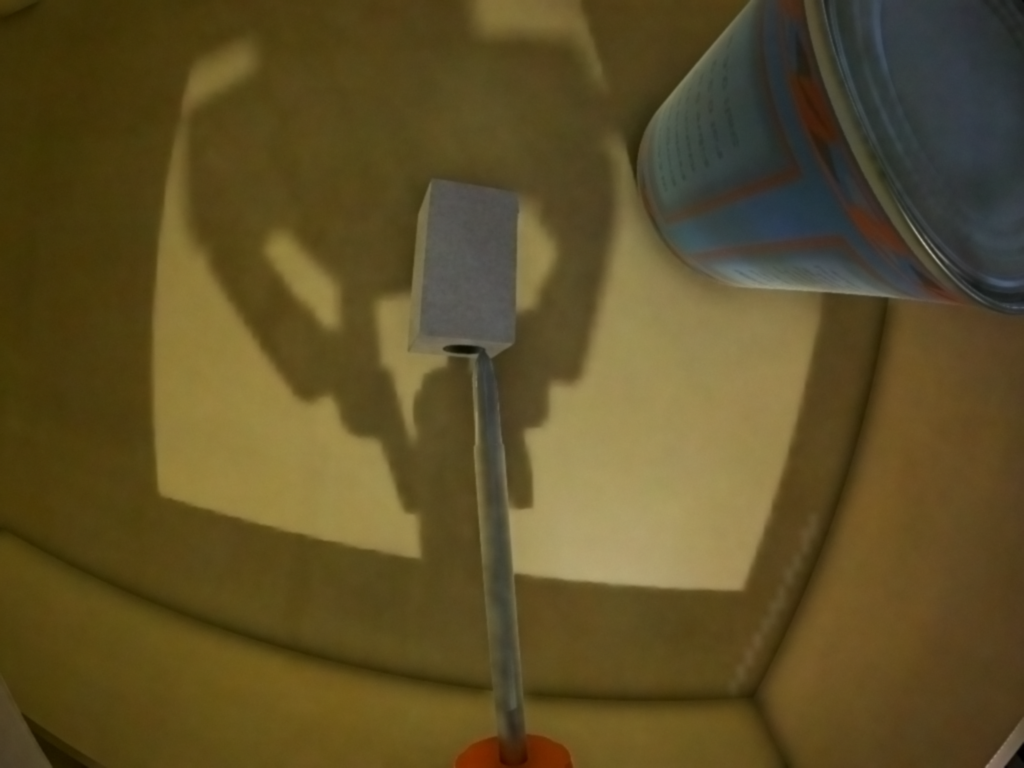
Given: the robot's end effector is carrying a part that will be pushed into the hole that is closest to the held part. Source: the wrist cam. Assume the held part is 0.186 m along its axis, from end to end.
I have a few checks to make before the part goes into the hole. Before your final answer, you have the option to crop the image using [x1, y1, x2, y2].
[390, 320, 580, 510]
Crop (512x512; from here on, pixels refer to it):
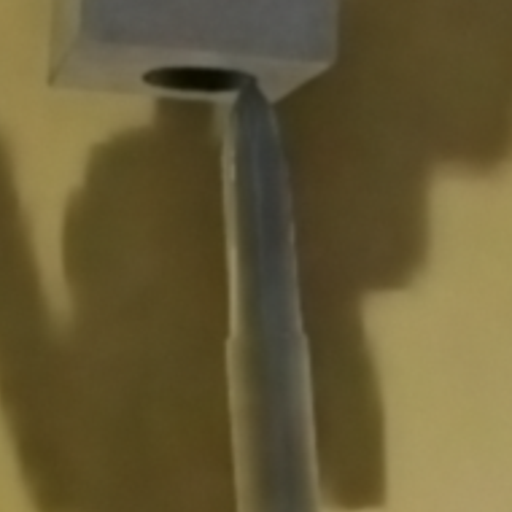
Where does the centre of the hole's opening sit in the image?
x=199, y=79
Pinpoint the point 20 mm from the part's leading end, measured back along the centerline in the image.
x=264, y=318
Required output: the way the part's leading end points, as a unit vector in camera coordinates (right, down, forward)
[-0.07, -0.98, 0.17]
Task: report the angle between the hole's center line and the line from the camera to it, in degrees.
78°
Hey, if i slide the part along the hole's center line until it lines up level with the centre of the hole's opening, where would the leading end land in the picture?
x=249, y=82
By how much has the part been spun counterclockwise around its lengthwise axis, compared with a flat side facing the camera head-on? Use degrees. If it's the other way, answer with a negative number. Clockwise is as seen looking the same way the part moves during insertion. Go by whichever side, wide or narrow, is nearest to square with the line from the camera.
-18
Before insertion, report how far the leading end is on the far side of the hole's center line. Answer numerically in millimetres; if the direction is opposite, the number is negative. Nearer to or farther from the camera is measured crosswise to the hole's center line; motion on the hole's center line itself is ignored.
0.3
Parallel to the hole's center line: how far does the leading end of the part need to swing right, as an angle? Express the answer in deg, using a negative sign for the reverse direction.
5
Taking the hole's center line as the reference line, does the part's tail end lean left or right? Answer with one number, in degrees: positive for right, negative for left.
5
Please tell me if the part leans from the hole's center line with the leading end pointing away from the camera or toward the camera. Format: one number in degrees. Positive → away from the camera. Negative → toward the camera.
2
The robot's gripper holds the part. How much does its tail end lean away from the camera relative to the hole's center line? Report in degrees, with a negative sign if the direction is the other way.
-2
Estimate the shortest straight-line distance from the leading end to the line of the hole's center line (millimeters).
4.3 mm
